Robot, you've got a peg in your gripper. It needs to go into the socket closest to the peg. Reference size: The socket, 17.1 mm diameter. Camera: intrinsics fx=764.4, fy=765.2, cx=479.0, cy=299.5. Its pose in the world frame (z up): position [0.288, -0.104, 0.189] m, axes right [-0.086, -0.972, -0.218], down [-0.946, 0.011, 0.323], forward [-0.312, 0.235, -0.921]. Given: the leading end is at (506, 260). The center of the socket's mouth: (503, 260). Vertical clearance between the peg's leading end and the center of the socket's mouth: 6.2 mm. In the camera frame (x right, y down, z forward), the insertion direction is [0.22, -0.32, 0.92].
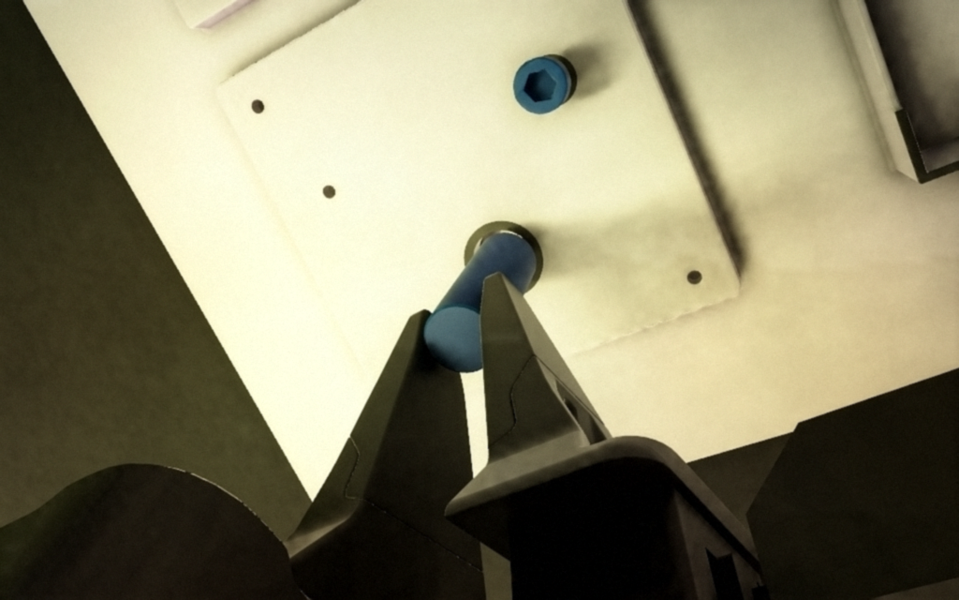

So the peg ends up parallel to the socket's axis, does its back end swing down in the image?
No
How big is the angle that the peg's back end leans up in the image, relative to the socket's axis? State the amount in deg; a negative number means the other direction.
-4
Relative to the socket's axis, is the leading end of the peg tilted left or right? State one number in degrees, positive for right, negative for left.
1
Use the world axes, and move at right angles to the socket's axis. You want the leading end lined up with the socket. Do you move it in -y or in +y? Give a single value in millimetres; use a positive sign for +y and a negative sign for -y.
2
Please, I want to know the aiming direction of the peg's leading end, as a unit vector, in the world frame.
[0.06, -0.02, -1.00]
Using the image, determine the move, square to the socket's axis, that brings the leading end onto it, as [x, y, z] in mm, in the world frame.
[-1.6, 2.3, 0.0]
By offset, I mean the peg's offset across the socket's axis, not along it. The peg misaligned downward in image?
No
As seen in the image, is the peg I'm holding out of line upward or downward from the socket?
upward
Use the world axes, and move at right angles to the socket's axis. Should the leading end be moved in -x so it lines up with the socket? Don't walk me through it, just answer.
Yes
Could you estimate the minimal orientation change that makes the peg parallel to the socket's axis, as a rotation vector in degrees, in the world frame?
[1, 4, 0]
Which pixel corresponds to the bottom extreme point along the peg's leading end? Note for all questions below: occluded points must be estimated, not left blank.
(506, 288)
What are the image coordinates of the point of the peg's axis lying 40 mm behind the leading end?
(470, 322)
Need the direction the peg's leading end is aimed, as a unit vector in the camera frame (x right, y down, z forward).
[0.23, -0.38, 0.89]
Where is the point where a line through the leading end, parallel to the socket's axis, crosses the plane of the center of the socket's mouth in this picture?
(510, 254)
